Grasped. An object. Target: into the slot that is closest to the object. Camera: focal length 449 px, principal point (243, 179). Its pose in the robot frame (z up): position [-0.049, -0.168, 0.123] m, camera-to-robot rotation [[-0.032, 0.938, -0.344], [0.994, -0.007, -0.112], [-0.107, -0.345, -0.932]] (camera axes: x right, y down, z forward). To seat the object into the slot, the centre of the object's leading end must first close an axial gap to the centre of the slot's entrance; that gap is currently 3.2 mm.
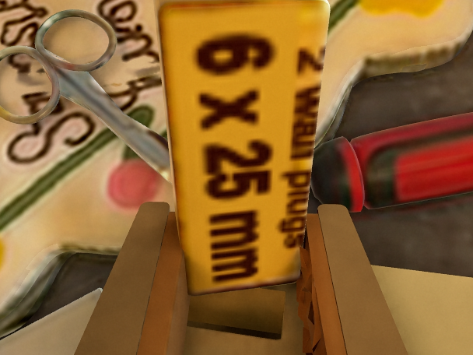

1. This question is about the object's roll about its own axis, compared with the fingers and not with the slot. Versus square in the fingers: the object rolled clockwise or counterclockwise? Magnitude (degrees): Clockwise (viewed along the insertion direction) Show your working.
Across its leading end, its midline runs from (181, 281) to (293, 266)
Square in the fingers, that would run from (182, 273) to (295, 275)
So it's rolled about 11° counterclockwise
Answer: counterclockwise, 11°
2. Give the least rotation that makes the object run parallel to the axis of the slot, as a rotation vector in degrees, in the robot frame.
[0, 0, 0]
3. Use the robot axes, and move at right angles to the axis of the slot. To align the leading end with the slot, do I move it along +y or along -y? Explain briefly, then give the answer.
Move right ≈ -2.6 mm, along [-0.05, 0.99, -0.13]
Move farther from the camera ≈ -3.5 mm, along [-0.83, -0.11, -0.54]
y: -2.6 × 0.99 + -3.5 × -0.11 = -2.2 mm
Answer: -y
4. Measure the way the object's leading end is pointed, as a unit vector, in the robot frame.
[0.56, -0.09, -0.83]
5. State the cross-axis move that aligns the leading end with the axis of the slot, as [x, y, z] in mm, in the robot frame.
[3.0, -2.2, 2.2]
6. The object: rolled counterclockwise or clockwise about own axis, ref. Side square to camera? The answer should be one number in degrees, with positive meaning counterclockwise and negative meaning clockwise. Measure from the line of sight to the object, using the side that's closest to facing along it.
11
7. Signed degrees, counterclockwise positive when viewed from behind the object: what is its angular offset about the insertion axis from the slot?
+20
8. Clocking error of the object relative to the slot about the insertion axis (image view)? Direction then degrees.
CCW 20 deg
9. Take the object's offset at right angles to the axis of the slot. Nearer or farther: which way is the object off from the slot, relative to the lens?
Farther
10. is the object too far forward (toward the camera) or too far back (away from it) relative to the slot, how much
too far back, 3.5 mm
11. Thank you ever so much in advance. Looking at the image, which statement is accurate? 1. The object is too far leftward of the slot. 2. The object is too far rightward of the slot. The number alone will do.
2
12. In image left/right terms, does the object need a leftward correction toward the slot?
Yes
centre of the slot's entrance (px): (222, 306)
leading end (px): (239, 274)
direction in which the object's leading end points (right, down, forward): [-0.02, 0.81, 0.59]
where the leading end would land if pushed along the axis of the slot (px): (238, 288)
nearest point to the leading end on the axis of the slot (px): (221, 292)
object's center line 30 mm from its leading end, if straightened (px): (241, 96)
